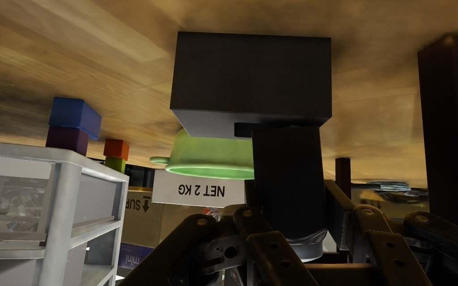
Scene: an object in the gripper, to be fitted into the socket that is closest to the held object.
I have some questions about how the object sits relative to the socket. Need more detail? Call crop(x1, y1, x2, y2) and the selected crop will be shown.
crop(190, 40, 420, 270)
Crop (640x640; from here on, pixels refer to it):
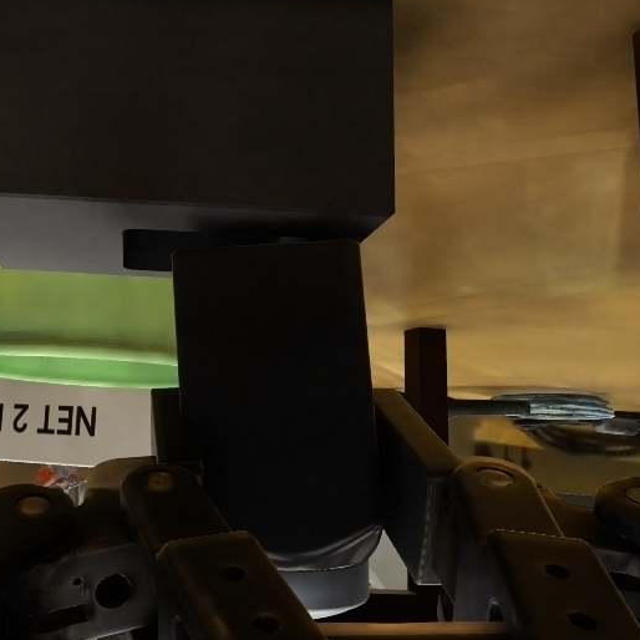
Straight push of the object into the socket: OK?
No. Swing the object's tail end 4° to the left and 4° toward the viewer, pivoting on its leading end. Twist it 11° clockwise, as seen from its tail end. Shift the object 12 mm to the left and 14 mm away from the viewer. Then guide it straight in.
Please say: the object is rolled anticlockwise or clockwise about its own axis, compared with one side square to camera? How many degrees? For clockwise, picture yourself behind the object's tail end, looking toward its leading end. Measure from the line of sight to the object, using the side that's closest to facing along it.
0°
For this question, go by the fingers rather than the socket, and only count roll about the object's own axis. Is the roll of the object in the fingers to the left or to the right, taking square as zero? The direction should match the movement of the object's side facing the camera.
Left
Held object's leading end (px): (264, 259)
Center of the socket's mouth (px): (207, 255)
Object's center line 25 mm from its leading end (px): (270, 379)
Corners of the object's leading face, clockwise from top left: (169, 249), (361, 237), (345, 268), (189, 276)
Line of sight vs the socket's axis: 76°
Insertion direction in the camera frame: [0.06, -0.98, 0.20]
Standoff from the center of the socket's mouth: 4 mm
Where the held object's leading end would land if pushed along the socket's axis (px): (264, 240)
